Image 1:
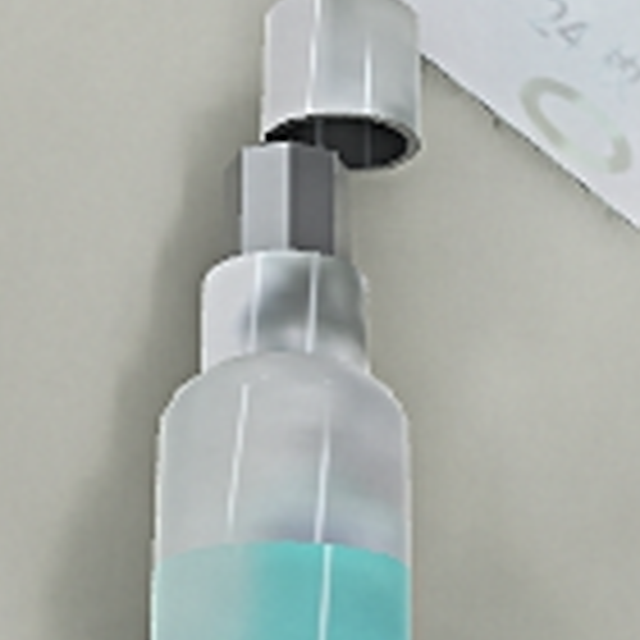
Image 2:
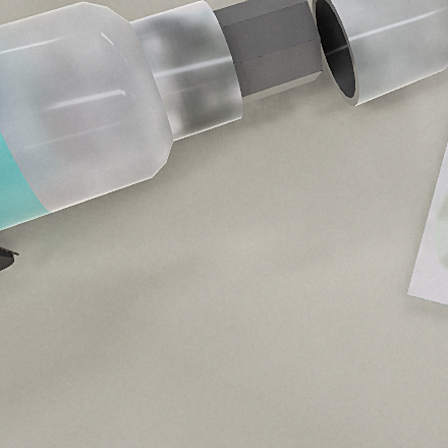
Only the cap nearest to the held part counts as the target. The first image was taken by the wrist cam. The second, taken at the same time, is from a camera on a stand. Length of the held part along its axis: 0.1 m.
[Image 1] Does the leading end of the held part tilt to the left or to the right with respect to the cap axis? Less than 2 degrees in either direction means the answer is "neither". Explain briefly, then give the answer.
Leading end at (286, 172)
50 mm back along its center line: (283, 475)
If it were straight, that would be at (277, 485)
The difference has a component of 6.4 px to the right
At about 6.82 px/mm, that's 6.4 / 6.82 = 0.9 mm
Its rear end leans asin(0.9 / 50) = 1° that way, so its leading end points to the left
So: neither
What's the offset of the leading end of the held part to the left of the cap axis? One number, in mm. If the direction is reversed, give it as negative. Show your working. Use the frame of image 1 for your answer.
Leading end at (286, 172), cap at (341, 145)
Gap along the axis ≈ 3.7 mm
Pushed straight in, it lands at (286, 150)
Its miss has a component of 54.9 px to the left
Scale that way ≈ 6.33 px/mm
Offset = 54.9 / 6.33 = 8.7 mm
So: 8.7
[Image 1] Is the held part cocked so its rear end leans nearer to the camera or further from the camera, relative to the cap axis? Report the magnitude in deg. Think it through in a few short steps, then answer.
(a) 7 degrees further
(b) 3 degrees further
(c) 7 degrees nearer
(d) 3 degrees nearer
If it were straight, the held part would be seen about 68° from end-on
It's seen about 61° from end-on
Its rear end leans 68 - 61 = 7° nearer to the camera, so its leading end points further from the camera
So: c
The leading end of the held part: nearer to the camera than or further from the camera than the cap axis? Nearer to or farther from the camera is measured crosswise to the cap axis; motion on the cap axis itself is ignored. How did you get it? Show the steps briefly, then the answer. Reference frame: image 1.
Image 1: leading end at (286, 172), cap at (341, 145)
Image 2: leading end at (304, 35), cap at (334, 49)
Let g be the gap along the axis, d the offset away from image 1's camera, and s the offset to the right in image 1
s ≈ -8.7 mm
In image 1 it looks 4.4 mm out along the axis: 0.92 g + 0.4 d + 0.01 s = 4.4
In image 2 it looks -5.2 mm across the axis (down is positive): 0.61 d + 0.79 s = -5.2
Solving: g = 3.7 mm, d = 2.7 mm
So: further
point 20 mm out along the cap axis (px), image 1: (340, 265)
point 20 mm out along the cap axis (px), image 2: (248, 83)
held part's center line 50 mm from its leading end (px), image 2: (85, 105)
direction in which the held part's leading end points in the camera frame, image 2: [0.91, -0.37, 0.17]
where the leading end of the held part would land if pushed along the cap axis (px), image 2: (319, 29)
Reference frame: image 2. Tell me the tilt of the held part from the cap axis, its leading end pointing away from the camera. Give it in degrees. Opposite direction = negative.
6
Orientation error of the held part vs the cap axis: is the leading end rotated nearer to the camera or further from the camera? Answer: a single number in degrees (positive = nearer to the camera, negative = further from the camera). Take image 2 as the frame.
-6
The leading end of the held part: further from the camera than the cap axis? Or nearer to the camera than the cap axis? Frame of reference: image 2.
further
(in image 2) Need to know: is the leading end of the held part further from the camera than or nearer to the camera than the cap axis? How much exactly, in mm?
further, 7.5 mm
